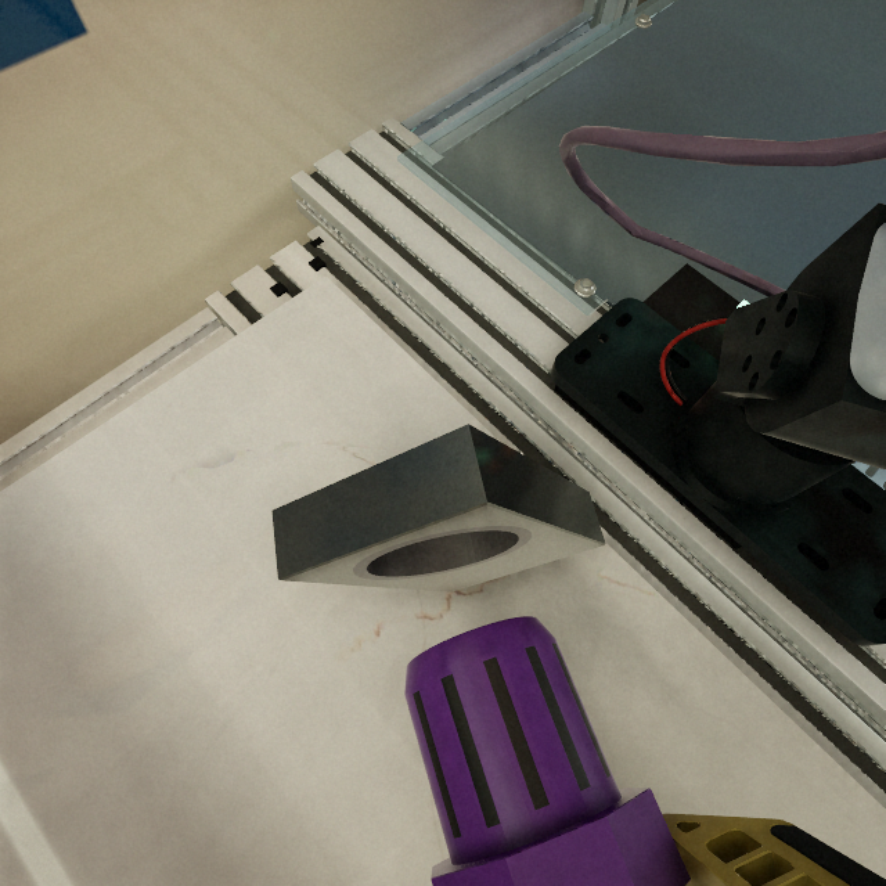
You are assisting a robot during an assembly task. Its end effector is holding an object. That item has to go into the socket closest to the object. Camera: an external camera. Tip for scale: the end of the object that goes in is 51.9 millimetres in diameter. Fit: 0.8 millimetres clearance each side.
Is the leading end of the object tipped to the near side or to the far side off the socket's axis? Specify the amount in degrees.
6.3° to the far side

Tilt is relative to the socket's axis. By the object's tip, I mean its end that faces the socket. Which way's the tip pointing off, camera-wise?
Away from the camera.
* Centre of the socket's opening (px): (443,555)
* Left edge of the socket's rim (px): (367,571)
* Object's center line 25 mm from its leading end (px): (500,723)
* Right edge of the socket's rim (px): (518,539)
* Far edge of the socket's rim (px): (447,570)
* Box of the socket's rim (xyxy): [366, 530, 518, 576]
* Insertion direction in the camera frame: [-0.20, -0.90, 0.39]
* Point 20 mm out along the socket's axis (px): (455,613)
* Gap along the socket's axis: 30 mm
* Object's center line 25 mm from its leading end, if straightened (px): (490,726)
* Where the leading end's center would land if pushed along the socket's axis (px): (454,555)
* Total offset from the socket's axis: 5 mm
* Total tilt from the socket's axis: 9.9°
